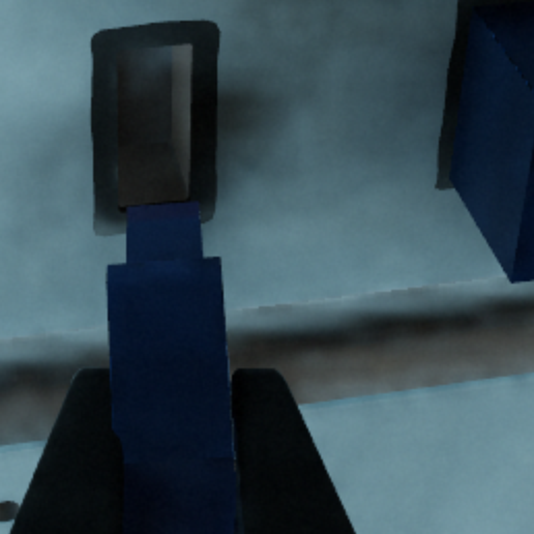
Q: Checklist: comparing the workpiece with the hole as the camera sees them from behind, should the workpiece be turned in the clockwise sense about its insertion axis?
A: Yes
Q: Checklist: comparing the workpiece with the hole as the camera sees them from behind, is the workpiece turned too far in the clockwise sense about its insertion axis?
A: No
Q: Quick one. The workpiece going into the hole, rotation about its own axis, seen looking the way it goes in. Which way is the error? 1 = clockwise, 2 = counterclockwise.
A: 2
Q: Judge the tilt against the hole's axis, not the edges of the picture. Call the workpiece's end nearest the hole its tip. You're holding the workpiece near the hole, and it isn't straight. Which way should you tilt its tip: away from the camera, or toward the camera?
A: toward
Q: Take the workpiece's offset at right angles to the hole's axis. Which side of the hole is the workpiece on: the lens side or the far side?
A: the far side
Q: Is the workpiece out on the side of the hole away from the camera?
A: Yes
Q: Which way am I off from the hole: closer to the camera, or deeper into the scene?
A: Deeper into the scene.
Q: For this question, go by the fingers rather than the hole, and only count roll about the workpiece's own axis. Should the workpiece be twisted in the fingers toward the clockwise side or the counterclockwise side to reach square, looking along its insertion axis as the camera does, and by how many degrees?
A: the clockwise side, 6 degrees
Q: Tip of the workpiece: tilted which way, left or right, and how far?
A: 9° to the right
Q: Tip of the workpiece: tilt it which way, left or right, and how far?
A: 9° to the left
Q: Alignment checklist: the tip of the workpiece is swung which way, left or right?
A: right
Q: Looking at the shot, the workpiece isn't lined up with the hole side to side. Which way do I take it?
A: Right
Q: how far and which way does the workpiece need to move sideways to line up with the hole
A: 2 mm right
